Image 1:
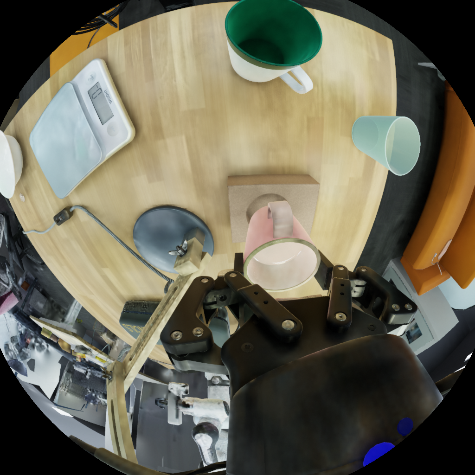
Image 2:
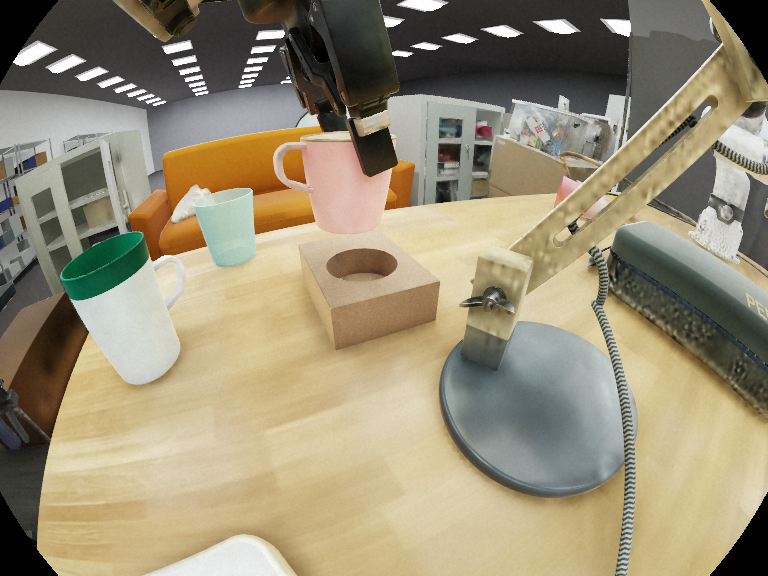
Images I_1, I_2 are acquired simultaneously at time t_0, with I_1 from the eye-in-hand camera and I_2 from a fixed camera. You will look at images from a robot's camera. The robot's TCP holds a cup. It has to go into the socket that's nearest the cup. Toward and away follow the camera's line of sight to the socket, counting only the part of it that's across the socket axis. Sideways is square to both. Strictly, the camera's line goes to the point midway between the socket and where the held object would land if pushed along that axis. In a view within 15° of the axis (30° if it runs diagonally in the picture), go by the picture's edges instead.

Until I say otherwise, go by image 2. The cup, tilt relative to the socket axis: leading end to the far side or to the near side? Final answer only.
far side

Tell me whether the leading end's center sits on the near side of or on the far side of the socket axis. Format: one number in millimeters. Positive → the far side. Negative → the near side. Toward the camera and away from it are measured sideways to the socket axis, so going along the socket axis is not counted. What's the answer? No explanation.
-8.3

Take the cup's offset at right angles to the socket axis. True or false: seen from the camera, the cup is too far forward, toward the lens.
True

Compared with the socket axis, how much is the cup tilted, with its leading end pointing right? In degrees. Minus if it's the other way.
-2
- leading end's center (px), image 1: [271, 224]
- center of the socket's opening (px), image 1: [268, 214]
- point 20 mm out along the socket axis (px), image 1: [271, 222]
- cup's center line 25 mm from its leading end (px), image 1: [275, 238]
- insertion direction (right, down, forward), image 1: [-0.04, -0.61, 0.79]
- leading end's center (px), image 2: [348, 222]
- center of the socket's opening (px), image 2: [361, 263]
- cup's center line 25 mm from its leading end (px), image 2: [348, 190]
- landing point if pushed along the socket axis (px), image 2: [351, 268]
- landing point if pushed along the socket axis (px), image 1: [265, 207]
